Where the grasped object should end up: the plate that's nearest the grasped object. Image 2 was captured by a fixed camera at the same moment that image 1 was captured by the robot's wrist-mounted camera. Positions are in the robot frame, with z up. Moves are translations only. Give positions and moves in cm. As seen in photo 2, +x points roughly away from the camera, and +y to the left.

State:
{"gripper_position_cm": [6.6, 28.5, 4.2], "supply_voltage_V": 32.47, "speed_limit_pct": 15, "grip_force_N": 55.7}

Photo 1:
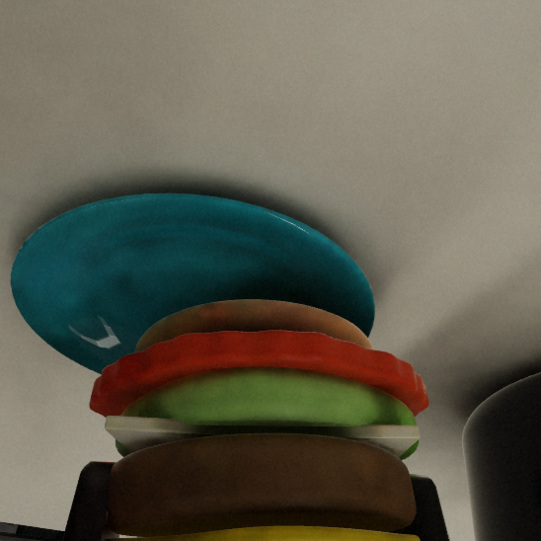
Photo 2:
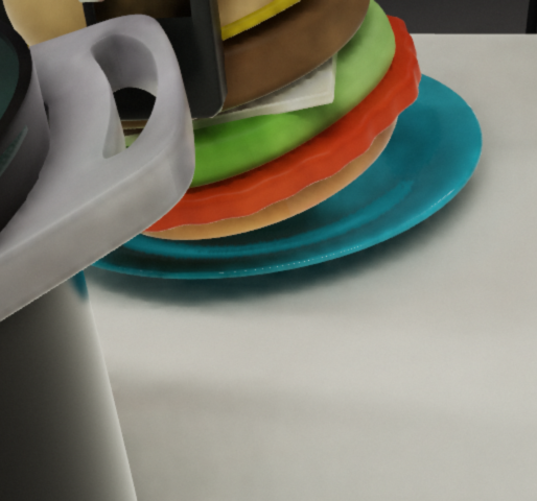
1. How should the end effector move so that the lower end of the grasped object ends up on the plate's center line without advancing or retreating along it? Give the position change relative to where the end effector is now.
[1.6, 0.2, 0.0]
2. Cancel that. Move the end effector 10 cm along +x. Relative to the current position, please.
[10.0, 0.0, 0.0]
